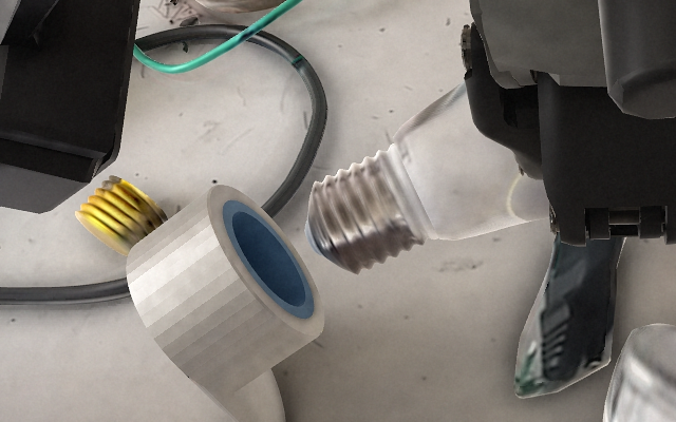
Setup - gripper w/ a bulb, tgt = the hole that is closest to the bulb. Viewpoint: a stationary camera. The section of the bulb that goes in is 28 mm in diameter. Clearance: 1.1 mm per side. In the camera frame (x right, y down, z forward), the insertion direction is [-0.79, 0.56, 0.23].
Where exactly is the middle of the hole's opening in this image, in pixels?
(269, 258)

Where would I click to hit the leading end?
(310, 240)

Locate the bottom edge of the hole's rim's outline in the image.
(303, 305)

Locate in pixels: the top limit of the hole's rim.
(236, 211)

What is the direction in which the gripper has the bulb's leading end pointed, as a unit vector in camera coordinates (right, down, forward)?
[-0.90, 0.42, 0.11]

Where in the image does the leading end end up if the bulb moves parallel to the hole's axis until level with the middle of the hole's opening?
(282, 260)

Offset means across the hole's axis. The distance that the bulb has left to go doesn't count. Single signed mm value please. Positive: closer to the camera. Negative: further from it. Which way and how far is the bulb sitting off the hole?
-7.0

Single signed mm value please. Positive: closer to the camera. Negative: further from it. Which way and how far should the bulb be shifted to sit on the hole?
7.0

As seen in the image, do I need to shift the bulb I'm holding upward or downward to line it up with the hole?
upward

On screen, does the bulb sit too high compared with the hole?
No

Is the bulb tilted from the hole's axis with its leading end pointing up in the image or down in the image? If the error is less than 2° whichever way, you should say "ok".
up

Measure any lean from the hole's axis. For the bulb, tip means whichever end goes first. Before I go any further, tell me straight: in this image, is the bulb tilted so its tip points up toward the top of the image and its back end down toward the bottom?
Yes

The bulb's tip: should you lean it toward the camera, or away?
away

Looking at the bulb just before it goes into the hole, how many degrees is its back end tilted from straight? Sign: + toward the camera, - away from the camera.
-7°
